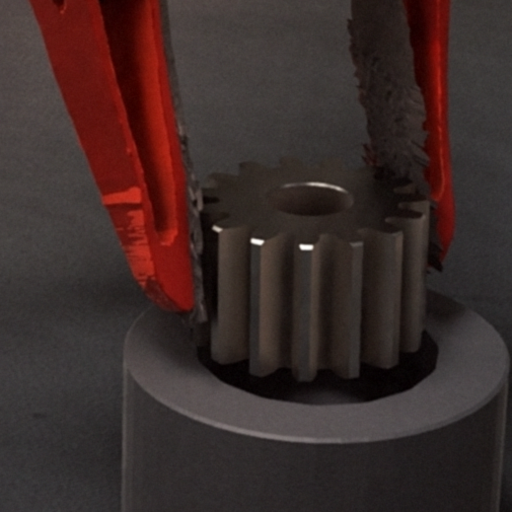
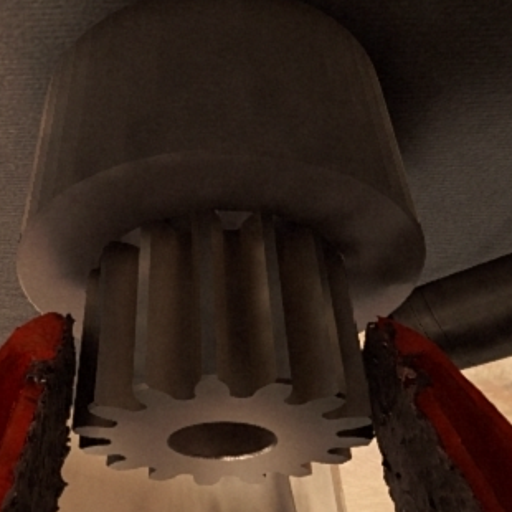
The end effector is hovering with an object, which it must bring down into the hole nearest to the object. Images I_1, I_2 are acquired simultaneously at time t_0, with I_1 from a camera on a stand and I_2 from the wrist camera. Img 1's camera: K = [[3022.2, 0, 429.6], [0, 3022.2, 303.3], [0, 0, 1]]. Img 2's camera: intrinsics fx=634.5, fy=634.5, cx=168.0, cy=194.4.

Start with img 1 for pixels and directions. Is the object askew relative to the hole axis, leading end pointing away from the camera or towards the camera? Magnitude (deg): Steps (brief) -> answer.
If it were straight, the object would be seen about 64° from end-on
It's seen about 65° from end-on
Its rear end leans 65 - 64 = 1° away from the camera, so its leading end points towards the camera
So: 1° towards

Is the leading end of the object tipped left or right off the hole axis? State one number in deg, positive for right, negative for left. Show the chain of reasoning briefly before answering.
Leading end at (306, 331)
20 mm back along its center line: (308, 228)
If it were straight, that would be at (310, 229)
The difference has a component of 2.1 px left
At about 5.67 px/mm, that's 2.1 / 5.67 = 0.4 mm
Its rear end leans asin(0.4 / 20) = 1° that way, so its leading end points right
So: 1

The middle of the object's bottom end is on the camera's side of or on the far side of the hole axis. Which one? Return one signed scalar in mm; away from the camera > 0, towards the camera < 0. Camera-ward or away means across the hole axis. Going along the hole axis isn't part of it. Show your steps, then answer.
Img 1: leading end at (306, 331), hole at (317, 348)
Img 2: leading end at (215, 286), hole at (217, 286)
Let g be the gap along the axis, d the offset away from img 1's camera, and s the offset to the right in img 1
s ≈ -2.1 mm
In img 1 it looks 3.0 mm out along the axis: 0.9 g + 0.45 d = 3.0
In img 2 it looks 0.1 mm out along the axis: 0.86 g - 0.42 d + 0.27 s = 0.1
Solving: g = 2.0 mm, d = 2.6 mm
So: 2.6
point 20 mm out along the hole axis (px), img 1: (321, 247)
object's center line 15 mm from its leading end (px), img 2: (219, 371)
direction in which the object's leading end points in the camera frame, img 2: [0.01, -0.76, 0.64]
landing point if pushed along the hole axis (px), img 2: (215, 275)
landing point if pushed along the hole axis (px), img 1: (306, 341)

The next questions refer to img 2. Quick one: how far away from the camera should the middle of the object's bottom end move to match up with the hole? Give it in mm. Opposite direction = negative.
3.4

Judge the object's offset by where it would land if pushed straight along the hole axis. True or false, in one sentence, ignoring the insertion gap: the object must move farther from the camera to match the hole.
True, it must move farther from the camera.

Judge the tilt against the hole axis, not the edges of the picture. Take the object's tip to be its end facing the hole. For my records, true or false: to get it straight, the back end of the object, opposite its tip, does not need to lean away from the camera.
False

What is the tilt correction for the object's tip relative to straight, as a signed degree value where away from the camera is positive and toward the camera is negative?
-2°
